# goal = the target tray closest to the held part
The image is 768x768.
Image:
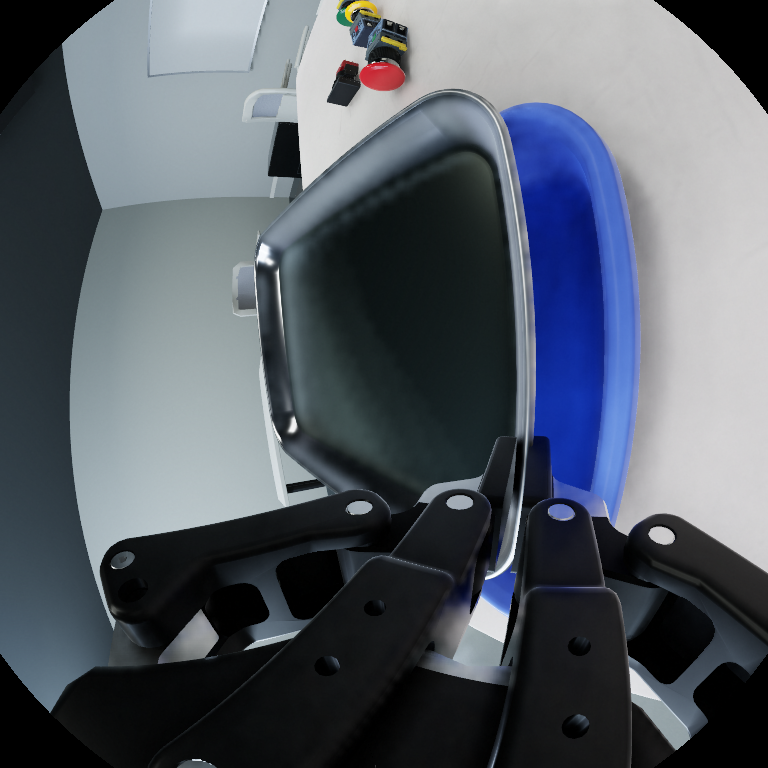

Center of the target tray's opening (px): x=392, y=367
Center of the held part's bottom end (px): x=350, y=341
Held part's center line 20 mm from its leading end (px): x=318, y=345
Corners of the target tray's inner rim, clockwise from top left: x=325, y=255, x=562, y=85, x=546, y=643, x=337, y=458
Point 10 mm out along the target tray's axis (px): x=377, y=368
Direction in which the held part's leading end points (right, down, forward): [0.79, -0.18, 0.58]
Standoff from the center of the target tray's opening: 27.5 mm
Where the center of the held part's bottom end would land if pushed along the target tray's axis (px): x=393, y=339
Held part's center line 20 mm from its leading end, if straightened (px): x=315, y=343
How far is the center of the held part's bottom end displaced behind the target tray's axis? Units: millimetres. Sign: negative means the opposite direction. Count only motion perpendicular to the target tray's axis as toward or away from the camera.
-4.7
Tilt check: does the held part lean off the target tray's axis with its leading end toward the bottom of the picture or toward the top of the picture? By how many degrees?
Up, 4°
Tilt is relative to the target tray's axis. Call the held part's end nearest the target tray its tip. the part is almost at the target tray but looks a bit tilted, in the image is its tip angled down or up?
its tip is angled up.
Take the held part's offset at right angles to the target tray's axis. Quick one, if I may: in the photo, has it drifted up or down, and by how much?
Up, 16.7 mm
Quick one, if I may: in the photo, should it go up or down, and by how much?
Down, 16.7 mm
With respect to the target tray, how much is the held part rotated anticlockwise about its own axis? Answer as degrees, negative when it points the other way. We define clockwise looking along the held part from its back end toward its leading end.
-1
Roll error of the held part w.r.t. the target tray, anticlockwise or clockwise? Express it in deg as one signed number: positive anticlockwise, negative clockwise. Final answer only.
-1
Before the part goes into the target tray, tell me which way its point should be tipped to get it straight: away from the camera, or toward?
Toward
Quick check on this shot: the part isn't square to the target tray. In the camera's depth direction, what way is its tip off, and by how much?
Away from the camera, 11°
